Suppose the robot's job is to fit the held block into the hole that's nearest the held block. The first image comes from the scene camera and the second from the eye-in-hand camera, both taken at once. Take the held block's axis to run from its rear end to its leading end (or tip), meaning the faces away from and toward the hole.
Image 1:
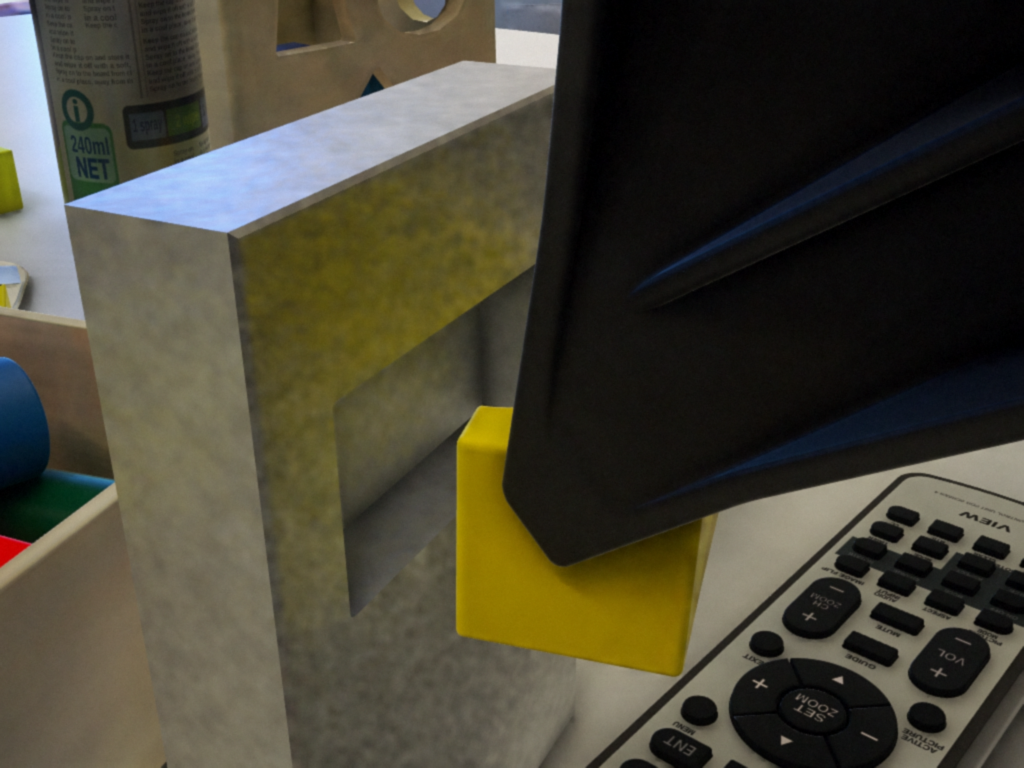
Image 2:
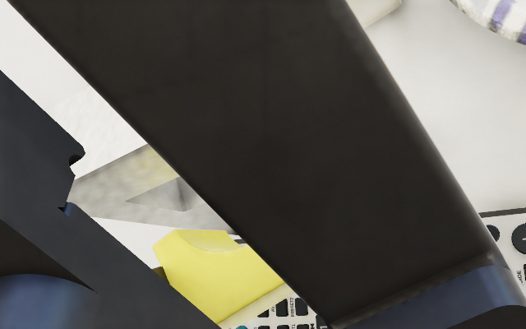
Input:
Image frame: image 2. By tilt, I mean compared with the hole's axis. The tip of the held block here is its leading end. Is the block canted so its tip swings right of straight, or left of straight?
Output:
Left
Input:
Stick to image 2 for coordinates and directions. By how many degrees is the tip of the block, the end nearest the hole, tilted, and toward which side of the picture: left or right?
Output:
11° to the left
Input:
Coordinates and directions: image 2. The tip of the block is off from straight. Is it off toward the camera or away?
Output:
away
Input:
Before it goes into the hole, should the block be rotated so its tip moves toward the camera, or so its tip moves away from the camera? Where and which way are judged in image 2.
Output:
It should be rotated so its tip moves toward the camera.
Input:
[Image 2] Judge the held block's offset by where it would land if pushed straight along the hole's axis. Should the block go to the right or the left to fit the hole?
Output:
It should go to the left.
